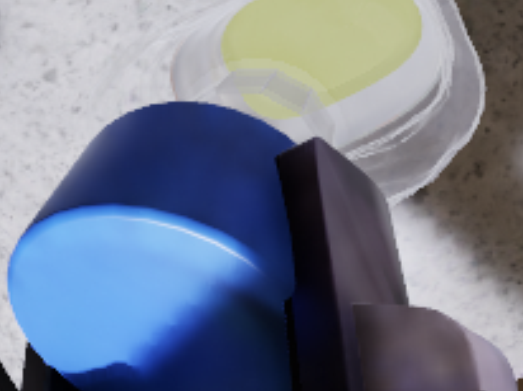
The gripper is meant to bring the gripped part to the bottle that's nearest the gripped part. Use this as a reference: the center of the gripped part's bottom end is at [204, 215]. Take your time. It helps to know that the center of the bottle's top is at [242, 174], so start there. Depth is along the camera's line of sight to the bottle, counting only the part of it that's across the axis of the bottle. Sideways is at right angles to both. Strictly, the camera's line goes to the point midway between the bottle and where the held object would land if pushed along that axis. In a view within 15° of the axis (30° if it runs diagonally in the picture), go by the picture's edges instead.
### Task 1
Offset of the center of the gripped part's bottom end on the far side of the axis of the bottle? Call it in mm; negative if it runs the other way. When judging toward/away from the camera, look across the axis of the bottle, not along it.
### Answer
-3

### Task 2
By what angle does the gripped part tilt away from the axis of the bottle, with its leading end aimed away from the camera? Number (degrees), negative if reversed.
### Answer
-16

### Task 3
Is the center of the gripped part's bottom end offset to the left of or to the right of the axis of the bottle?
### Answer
Left

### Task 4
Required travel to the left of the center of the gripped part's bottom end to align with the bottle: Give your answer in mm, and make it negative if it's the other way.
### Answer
-2
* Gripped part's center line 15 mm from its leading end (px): [178, 280]
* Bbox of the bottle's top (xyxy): [155, 86, 332, 255]
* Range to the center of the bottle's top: 13.7 cm
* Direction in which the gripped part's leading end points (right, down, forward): [0.22, -0.38, 0.90]
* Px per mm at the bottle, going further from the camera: 4.7
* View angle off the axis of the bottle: 20°
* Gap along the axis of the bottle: 32 mm
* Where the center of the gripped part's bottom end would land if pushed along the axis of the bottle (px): [240, 158]
